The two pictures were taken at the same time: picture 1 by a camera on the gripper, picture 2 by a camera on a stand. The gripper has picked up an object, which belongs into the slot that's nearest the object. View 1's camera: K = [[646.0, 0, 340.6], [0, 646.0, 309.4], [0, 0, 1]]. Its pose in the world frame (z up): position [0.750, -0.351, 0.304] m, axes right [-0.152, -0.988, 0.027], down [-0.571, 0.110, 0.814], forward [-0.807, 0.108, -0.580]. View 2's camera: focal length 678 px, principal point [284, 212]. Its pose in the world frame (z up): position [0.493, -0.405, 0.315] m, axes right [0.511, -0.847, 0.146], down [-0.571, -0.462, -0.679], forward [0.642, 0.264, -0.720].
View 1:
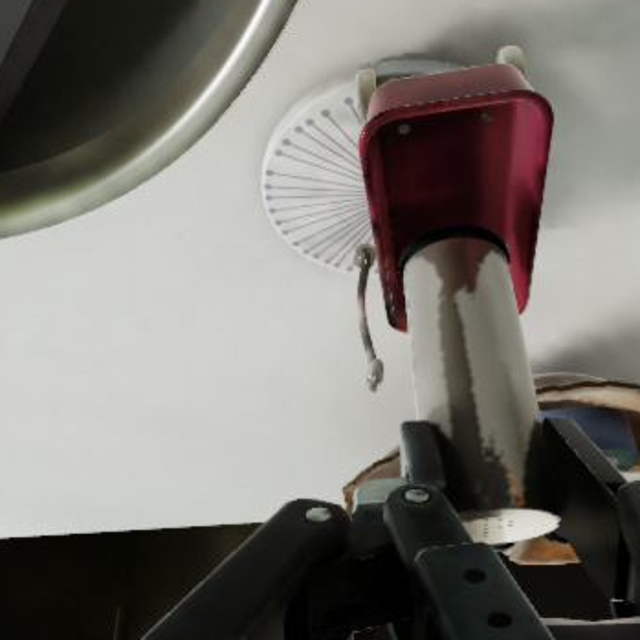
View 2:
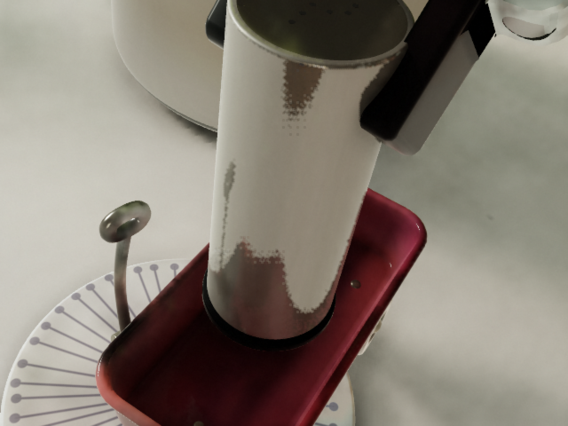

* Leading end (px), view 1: [453, 260]
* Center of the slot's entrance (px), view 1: [456, 239]
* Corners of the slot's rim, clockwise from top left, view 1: [363, 123], [549, 97], [520, 318], [395, 332]
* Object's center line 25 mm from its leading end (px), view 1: [463, 328]
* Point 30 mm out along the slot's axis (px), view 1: [470, 319]
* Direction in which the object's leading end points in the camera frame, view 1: [-0.02, -0.83, 0.56]
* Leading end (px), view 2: [268, 294]
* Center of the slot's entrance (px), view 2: [283, 290]
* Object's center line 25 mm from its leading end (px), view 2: [280, 230]
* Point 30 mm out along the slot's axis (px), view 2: [302, 212]
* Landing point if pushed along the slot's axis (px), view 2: [267, 302]
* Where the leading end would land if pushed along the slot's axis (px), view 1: [452, 252]

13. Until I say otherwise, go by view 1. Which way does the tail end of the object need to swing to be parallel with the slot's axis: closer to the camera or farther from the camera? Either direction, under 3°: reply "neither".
neither

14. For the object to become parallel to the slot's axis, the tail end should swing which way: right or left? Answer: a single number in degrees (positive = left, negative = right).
-1

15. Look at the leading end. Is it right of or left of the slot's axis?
Left

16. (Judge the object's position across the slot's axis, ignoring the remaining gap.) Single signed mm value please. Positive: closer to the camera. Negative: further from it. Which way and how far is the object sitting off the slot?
-5.8

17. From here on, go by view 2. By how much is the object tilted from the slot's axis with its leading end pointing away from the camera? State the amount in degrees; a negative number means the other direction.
1

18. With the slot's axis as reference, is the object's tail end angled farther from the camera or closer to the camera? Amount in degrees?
1° closer

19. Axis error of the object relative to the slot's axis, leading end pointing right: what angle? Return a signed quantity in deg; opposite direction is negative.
1

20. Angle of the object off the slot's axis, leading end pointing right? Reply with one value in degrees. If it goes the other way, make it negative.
1

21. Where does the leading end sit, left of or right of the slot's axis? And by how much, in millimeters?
3.5 mm left

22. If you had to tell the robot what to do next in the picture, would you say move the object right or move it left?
I'd say move it right.
